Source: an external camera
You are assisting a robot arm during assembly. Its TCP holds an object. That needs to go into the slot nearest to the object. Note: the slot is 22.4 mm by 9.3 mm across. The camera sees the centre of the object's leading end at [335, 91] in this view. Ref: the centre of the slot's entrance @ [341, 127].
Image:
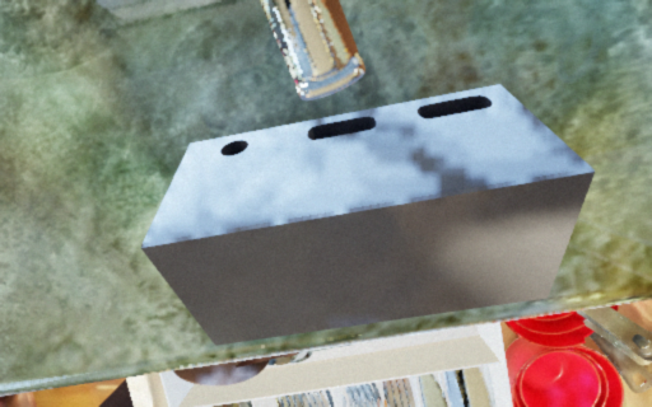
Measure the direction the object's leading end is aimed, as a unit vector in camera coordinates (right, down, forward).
[0.39, 0.76, 0.52]
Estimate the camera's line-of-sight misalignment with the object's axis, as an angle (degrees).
74°
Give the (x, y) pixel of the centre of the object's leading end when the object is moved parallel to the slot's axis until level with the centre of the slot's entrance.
[342, 128]
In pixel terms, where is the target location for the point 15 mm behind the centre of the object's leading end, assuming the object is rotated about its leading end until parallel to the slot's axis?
[326, 38]
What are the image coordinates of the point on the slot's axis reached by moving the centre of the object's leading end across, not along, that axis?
[335, 90]
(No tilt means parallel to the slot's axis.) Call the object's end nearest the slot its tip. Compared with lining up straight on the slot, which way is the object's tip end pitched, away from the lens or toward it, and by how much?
Toward the lens, 6°
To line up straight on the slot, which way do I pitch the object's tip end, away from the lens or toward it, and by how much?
Away from the lens, 6°
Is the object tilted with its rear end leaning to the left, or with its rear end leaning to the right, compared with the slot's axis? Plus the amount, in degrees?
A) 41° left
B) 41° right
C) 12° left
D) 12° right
C
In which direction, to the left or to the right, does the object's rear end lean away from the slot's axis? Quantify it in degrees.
left, 12°
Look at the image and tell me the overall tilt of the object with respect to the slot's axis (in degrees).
14°
